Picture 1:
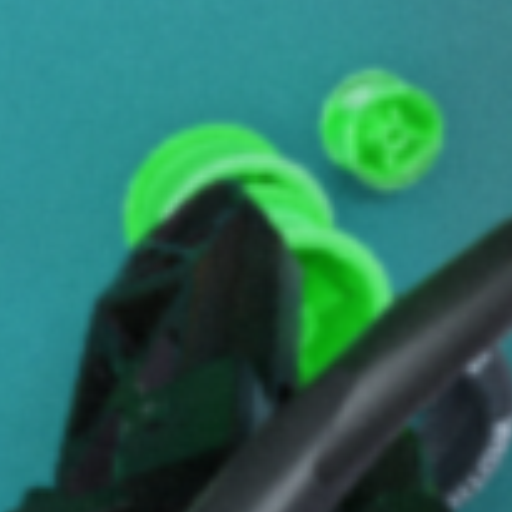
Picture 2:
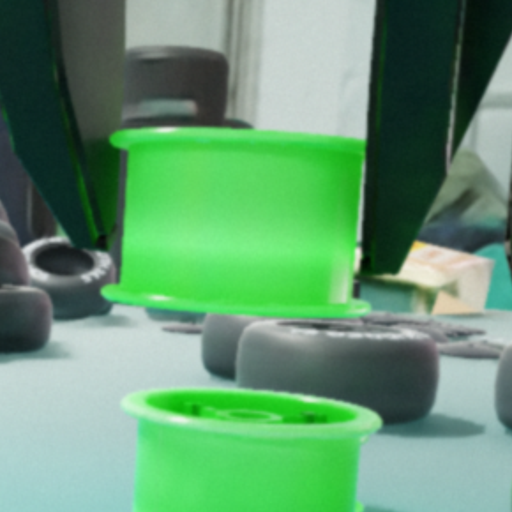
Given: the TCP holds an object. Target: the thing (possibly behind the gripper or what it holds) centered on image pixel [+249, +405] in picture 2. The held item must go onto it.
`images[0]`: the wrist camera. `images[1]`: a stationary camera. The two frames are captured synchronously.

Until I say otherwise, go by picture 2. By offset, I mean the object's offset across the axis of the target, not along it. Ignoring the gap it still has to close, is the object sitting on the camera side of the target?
Yes
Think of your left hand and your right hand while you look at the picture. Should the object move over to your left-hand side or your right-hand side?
It should move over to the right-hand side.
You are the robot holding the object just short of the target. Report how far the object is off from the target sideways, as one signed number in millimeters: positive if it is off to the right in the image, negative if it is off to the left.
-2.9 mm
